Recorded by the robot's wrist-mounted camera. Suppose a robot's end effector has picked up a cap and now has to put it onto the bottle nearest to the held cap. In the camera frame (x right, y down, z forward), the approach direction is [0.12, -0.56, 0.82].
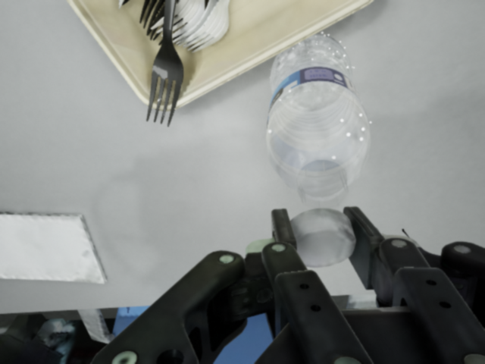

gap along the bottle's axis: 1.69 cm
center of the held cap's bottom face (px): (317, 228)
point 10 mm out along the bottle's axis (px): (324, 204)
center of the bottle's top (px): (322, 191)
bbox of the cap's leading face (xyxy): [284, 206, 350, 246]
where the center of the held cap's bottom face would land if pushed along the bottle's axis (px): (315, 205)

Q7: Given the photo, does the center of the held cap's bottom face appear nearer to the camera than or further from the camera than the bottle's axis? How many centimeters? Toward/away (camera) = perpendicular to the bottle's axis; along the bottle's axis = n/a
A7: 0.81 cm further

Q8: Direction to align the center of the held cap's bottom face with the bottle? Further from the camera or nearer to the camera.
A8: nearer

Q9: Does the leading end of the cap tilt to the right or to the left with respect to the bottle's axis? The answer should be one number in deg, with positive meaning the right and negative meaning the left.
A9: -6

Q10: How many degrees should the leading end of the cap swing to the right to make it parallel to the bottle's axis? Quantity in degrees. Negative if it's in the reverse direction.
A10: 6
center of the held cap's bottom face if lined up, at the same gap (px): (325, 213)
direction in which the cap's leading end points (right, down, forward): [-0.02, -0.71, 0.71]

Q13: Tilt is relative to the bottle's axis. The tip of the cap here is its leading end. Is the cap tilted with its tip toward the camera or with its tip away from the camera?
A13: It's tilted 12° with its tip toward the camera.
